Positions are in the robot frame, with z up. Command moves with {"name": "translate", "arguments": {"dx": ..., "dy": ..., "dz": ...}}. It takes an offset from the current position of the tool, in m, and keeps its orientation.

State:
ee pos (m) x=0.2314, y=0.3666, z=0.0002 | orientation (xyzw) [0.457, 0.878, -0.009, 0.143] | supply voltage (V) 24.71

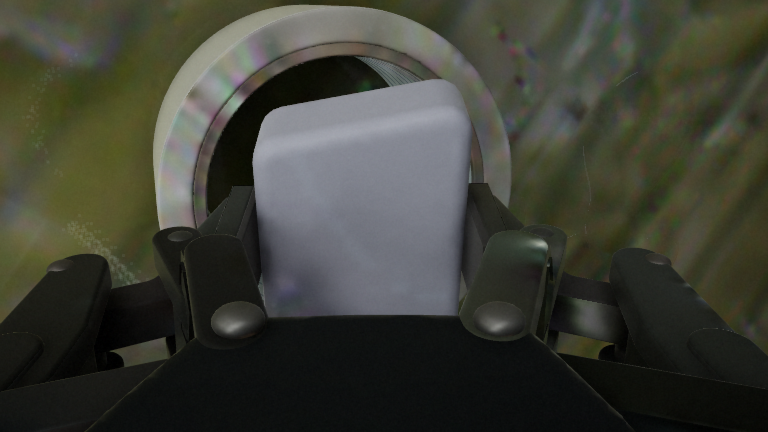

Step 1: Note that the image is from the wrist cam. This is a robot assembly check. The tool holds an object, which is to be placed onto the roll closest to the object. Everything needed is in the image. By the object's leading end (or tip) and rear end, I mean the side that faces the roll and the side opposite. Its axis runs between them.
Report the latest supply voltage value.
24.71 V
